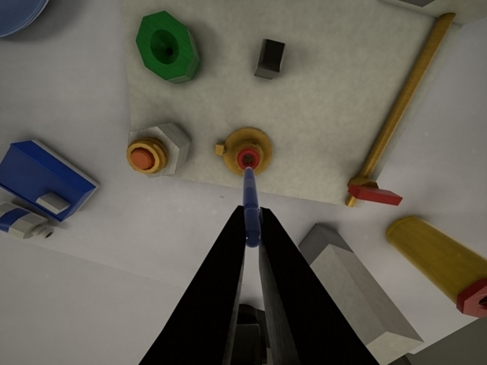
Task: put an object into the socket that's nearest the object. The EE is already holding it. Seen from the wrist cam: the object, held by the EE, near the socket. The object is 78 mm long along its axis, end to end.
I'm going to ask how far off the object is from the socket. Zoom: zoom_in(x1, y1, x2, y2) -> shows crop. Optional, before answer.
zoom_in(180, 120, 280, 220)
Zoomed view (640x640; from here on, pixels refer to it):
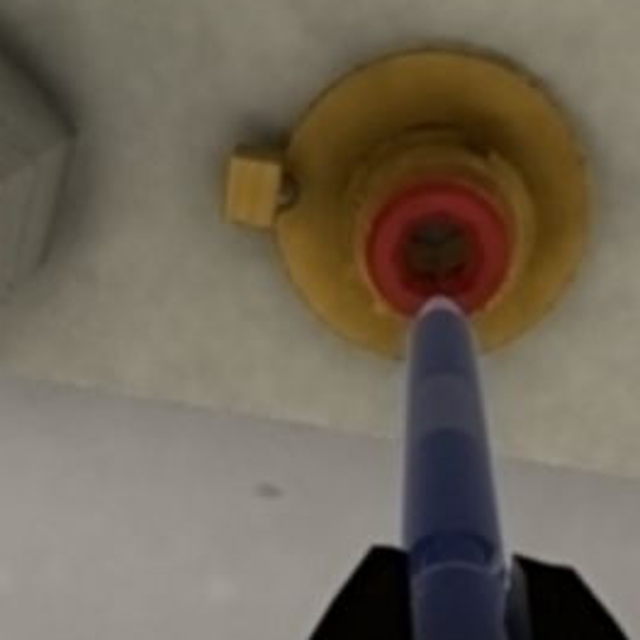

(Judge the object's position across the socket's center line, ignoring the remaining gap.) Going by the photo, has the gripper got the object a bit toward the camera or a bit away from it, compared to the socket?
A bit away from the camera, 5 mm.

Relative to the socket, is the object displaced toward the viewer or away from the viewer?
Away from the viewer
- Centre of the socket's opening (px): (438, 256)
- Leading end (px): (439, 309)
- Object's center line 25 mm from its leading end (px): (443, 392)
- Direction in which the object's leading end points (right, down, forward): [0.01, -0.41, 0.91]
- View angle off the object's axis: 19°
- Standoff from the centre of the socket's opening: 4 mm
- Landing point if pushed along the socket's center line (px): (438, 299)
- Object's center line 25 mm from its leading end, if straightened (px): (450, 392)
